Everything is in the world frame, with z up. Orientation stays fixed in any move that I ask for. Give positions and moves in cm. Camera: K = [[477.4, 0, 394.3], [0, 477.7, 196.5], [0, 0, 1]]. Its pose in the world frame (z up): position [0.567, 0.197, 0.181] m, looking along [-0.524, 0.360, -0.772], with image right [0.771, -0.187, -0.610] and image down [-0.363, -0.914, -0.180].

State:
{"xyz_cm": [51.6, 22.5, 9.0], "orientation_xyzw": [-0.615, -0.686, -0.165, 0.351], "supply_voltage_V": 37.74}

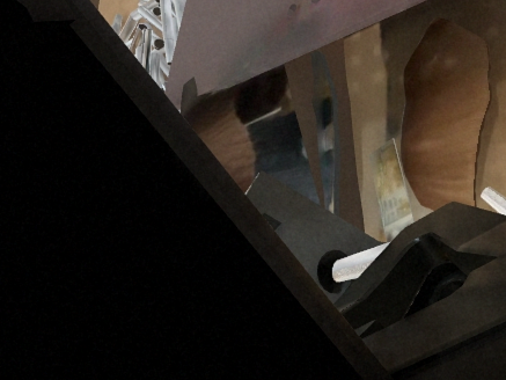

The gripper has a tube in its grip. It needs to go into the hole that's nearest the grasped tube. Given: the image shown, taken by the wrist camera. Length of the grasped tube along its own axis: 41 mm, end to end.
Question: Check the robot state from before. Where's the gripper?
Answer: [51.6, 22.5, 9.0]
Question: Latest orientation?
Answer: [-0.615, -0.686, -0.165, 0.351]
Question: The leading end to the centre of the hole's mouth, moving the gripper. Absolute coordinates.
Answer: [51.5, 22.5, 9.0]
